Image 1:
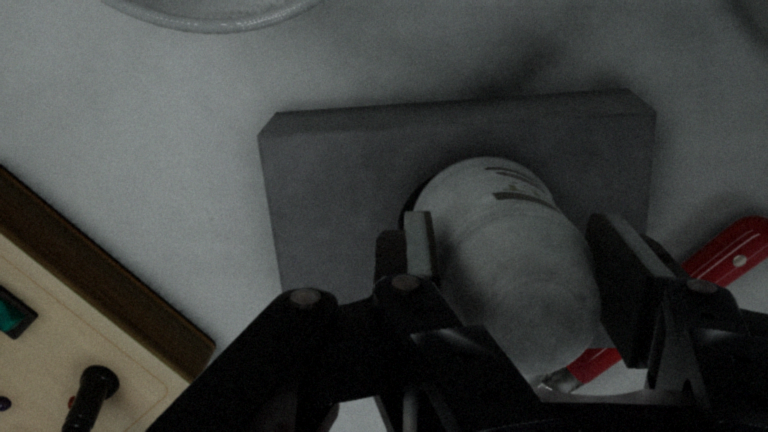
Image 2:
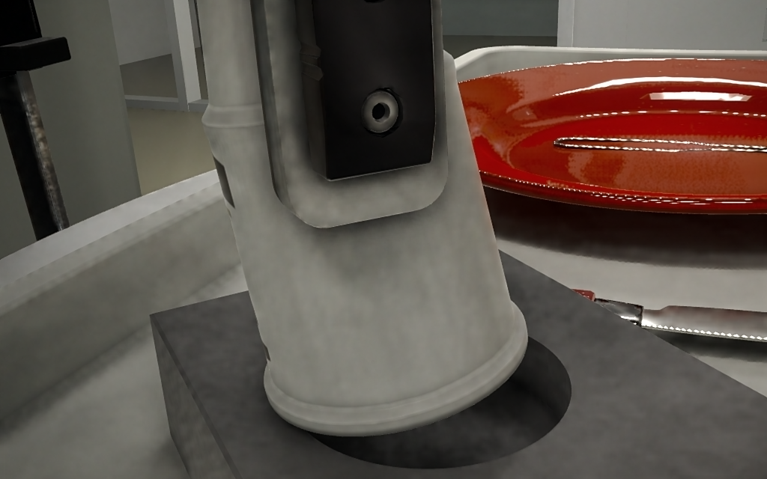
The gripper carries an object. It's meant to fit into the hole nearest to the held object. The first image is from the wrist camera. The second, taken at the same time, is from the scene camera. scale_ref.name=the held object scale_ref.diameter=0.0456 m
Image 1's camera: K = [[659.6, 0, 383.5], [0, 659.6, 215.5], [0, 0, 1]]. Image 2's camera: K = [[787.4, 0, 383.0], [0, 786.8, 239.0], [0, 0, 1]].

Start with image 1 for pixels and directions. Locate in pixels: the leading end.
(483,229)

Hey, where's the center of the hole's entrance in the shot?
(472,236)

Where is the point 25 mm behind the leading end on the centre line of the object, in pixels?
(497,253)

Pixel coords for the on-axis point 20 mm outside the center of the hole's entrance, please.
(476,265)

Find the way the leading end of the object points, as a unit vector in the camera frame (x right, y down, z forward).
[-0.01, -0.25, 0.97]

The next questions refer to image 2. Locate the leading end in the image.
(395,356)

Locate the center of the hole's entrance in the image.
(428,379)

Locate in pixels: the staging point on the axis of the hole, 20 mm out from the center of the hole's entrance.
(425,274)

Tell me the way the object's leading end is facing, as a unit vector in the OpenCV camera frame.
[0.22, 0.91, 0.35]

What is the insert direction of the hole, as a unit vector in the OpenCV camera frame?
[0.05, 0.93, 0.37]

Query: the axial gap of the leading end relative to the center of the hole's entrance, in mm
4.4

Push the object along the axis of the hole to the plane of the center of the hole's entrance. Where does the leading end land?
(396,378)

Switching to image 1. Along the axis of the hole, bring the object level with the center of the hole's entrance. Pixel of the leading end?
(482,223)

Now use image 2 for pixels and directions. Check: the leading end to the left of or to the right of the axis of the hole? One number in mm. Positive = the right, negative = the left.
-5.5

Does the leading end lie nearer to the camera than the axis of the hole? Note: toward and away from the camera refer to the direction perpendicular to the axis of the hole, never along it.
no

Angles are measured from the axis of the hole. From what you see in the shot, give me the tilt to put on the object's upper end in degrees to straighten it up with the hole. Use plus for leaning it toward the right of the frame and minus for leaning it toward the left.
10.1°

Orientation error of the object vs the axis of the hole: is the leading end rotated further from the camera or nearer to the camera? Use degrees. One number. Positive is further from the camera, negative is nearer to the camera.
-0.4

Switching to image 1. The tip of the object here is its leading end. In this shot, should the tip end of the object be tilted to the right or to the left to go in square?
It should be tilted to the right.

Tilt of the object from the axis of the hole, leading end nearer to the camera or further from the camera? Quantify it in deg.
8.2° further

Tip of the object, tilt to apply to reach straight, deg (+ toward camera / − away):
8.2°
